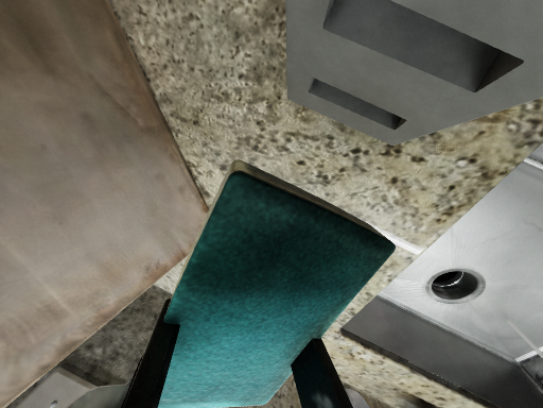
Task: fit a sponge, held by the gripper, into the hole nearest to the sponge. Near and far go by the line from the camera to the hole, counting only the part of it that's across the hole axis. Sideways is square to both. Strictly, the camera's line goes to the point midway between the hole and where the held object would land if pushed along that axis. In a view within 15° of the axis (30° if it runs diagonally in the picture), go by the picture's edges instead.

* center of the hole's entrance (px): (413, 42)
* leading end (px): (325, 204)
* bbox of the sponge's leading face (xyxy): [236, 158, 394, 240]
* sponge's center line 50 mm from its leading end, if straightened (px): (270, 310)
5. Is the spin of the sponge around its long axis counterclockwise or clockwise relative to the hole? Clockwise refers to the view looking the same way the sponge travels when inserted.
clockwise
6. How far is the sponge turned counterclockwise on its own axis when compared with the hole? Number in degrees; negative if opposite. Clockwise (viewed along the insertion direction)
-21
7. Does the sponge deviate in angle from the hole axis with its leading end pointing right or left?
right
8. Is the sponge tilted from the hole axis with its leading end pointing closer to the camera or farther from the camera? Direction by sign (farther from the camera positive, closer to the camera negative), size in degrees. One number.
-5
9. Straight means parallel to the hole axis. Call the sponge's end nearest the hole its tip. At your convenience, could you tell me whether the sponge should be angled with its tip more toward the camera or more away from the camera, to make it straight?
Away
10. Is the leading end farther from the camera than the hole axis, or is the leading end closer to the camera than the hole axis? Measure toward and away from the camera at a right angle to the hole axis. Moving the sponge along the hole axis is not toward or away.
closer
